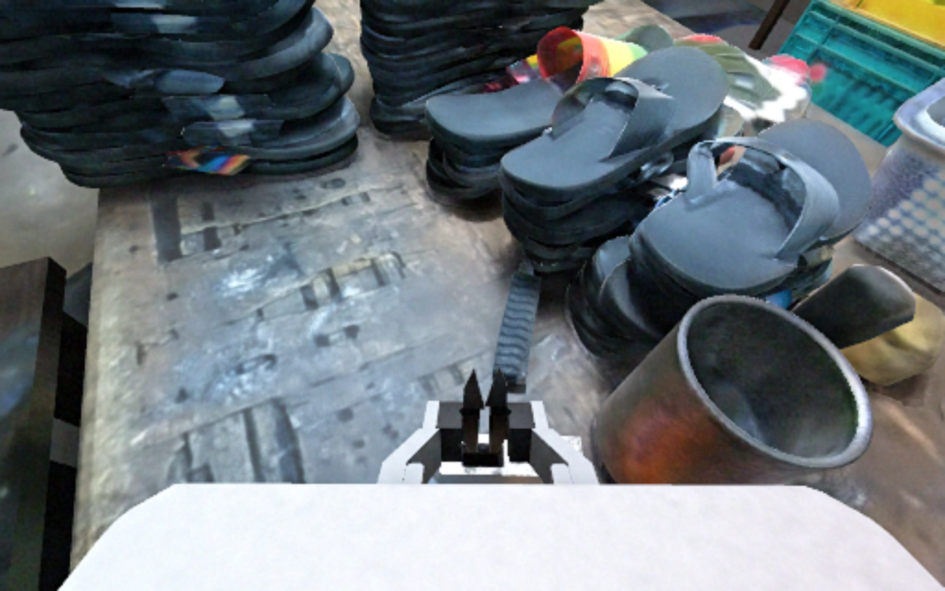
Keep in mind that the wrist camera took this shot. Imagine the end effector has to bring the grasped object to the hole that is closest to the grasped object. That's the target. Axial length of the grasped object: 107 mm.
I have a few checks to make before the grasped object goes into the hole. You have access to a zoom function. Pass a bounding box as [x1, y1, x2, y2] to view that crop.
[370, 350, 560, 540]
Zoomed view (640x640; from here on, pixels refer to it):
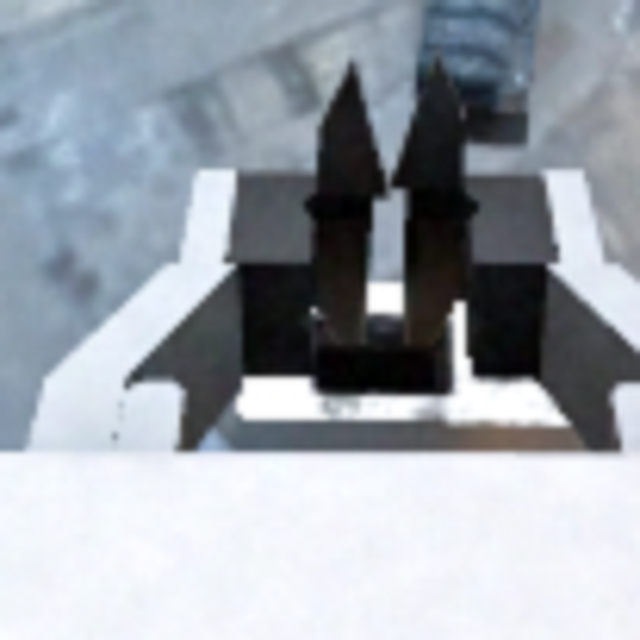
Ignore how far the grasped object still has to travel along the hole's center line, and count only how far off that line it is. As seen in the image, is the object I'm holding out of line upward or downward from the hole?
upward
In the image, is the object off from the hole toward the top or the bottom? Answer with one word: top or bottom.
top
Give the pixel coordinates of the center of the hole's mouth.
(383, 353)
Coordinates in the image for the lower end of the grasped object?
(383, 334)
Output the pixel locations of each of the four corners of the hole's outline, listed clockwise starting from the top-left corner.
(315, 313), (449, 317), (452, 394), (313, 392)
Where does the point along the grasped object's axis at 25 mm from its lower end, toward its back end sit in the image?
(385, 291)
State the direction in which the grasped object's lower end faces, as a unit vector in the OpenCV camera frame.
[0.01, 0.58, 0.82]
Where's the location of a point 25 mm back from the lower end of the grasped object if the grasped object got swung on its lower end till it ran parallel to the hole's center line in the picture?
(399, 291)
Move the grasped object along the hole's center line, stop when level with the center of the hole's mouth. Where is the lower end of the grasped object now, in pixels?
(381, 339)
